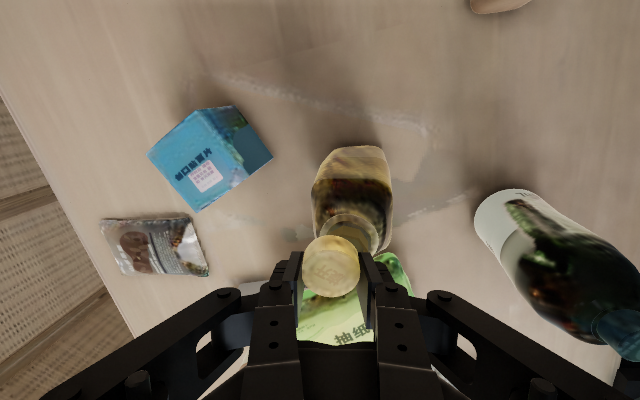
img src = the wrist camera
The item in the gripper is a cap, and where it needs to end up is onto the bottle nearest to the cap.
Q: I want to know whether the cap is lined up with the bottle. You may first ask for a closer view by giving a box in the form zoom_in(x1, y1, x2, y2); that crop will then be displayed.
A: zoom_in(290, 210, 400, 320)
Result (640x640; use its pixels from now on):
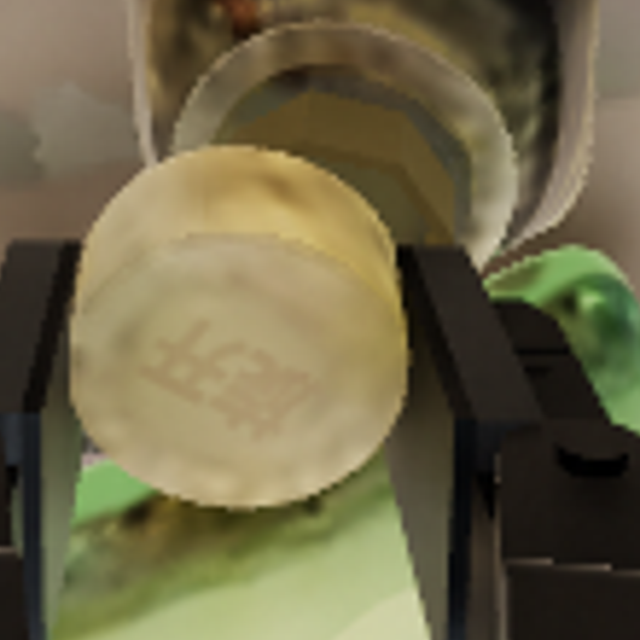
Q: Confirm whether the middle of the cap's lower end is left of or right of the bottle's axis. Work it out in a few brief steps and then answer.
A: Leading end at [237, 281], bottle at [325, 254]
Gap along the axis ≈ 5.7 mm
Pushed straight on, it lands at [244, 248]
Its miss has a component of 81.1 px left
Scale that way ≈ 10.4 px/mm
Offset = 81.1 / 10.4 = 7.8 mm
=> Left
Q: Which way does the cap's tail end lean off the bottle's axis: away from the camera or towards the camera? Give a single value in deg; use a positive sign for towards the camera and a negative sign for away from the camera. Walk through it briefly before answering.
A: Leading end at [237, 281]
10 mm back along its center line: [242, 344]
If it were straight, that would be at [223, 345]
The difference has a component of 3.7 px towards the camera
At about 9.39 px/mm, that's 3.7 / 9.39 = 0.4 mm
Its tail end leans asin(0.4 / 10) = 2° that way, so its leading end points away from the camera
=> 2
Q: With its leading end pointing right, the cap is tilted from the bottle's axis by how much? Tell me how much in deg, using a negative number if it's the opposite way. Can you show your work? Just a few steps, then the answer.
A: Leading end at [237, 281]
10 mm back along its center line: [242, 344]
If it were straight, that would be at [223, 345]
The difference has a component of 18.4 px right
At about 11.38 px/mm, that's 18.4 / 11.38 = 1.6 mm
Its tail end leans asin(1.6 / 10) = 9° that way, so its leading end points left
=> -9
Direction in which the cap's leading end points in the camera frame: [-0.01, -0.36, 0.93]
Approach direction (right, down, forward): [0.16, -0.37, 0.92]
